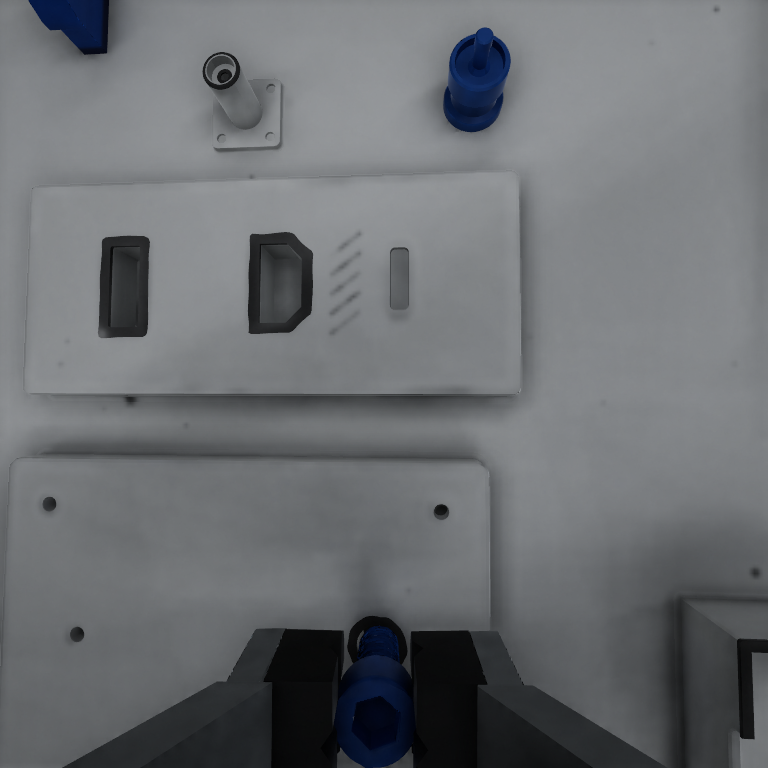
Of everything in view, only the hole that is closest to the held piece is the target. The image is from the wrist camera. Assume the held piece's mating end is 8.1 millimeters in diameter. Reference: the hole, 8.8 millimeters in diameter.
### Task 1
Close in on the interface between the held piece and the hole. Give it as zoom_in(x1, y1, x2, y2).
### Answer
zoom_in(210, 528, 450, 768)
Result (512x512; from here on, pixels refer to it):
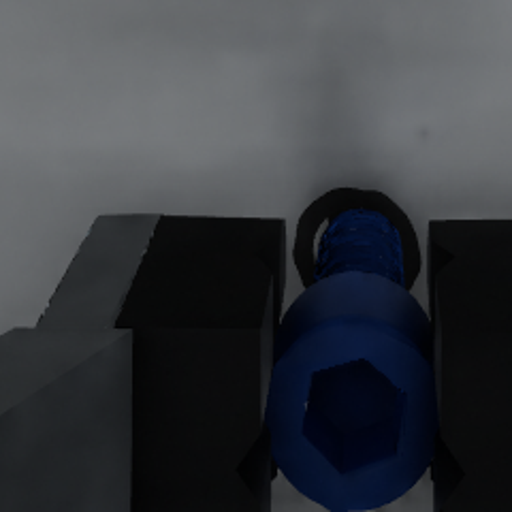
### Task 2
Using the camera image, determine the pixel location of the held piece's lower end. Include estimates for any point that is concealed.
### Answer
x=360, y=250
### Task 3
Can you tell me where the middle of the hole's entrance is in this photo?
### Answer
x=356, y=251
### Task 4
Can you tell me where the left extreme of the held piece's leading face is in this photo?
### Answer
x=318, y=241
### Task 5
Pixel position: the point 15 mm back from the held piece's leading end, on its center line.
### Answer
x=356, y=324
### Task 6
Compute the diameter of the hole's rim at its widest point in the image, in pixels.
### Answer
90 px
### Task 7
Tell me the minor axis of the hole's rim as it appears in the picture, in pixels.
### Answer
84 px
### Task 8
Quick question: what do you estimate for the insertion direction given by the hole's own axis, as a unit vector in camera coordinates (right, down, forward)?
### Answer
[0.07, 0.05, 1.00]
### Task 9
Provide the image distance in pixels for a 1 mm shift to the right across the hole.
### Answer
9.9
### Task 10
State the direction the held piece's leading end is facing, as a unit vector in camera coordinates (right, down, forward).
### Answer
[0.01, 0.14, 0.99]
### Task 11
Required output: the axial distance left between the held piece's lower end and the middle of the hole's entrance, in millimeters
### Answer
4.4 mm
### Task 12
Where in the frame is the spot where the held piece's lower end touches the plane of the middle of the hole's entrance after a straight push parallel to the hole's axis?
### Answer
x=364, y=228
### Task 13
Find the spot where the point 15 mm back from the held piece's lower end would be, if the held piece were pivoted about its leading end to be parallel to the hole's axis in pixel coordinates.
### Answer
x=345, y=341
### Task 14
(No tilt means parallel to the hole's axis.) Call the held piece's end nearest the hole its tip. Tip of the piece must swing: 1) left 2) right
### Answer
2
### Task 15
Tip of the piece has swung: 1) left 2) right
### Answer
1
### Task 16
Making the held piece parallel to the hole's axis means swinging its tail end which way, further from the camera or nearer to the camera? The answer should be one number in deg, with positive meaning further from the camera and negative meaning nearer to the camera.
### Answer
6
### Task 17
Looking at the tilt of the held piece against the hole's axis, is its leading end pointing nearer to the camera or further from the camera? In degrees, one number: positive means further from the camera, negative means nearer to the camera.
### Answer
6
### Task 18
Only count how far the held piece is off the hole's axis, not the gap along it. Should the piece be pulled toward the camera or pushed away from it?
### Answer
pushed
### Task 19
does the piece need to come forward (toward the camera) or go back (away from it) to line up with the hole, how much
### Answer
back, 2.4 mm
